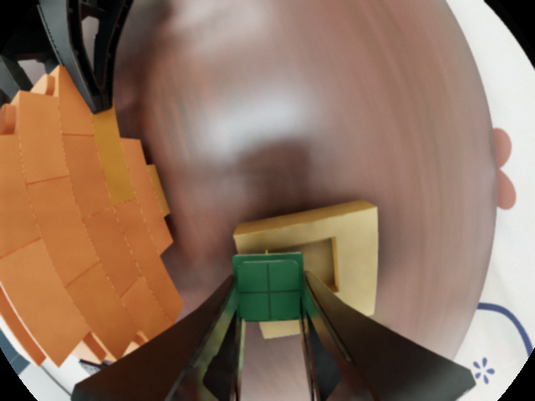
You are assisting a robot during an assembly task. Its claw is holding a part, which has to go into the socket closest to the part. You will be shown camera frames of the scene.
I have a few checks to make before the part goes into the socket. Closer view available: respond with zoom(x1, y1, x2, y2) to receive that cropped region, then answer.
zoom(90, 110, 370, 390)
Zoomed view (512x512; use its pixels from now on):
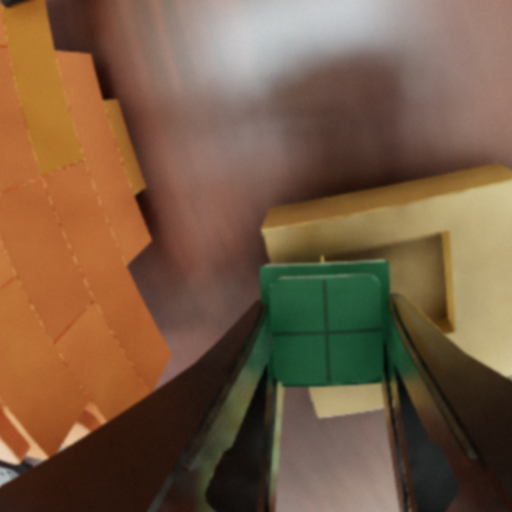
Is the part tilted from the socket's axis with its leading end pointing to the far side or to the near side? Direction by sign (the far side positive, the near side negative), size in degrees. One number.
22
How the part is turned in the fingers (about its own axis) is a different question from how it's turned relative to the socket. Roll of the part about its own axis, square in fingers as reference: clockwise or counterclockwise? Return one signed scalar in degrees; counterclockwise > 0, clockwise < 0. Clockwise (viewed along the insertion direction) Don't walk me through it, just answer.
-1
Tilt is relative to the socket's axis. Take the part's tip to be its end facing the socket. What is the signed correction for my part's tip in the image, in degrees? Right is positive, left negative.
3°
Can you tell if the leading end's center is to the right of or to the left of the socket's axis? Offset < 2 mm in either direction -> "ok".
left
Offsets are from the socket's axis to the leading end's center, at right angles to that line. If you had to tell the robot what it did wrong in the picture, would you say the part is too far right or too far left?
I'd say it's too far left.
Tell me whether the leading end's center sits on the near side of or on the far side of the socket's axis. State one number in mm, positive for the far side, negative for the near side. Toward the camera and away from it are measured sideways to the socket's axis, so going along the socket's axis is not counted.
-4
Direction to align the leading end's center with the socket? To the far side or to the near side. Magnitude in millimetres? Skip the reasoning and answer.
far side, 4 mm
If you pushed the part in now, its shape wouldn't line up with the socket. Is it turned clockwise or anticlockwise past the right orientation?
It's turned clockwise past it.
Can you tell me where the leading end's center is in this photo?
[327, 319]
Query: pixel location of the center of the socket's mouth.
[393, 298]
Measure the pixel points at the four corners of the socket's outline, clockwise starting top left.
[320, 256], [448, 230], [455, 331], [342, 355]
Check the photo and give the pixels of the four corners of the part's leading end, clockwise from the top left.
[265, 264], [383, 259], [387, 370], [272, 374]
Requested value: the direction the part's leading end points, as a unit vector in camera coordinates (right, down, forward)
[0.02, 0.19, 0.98]
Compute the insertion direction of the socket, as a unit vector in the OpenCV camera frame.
[-0.01, -0.21, 0.98]
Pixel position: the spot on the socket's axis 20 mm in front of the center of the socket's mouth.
[406, 339]
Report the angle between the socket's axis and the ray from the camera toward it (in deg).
34 degrees
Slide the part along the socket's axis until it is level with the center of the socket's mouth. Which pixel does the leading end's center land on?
[326, 298]
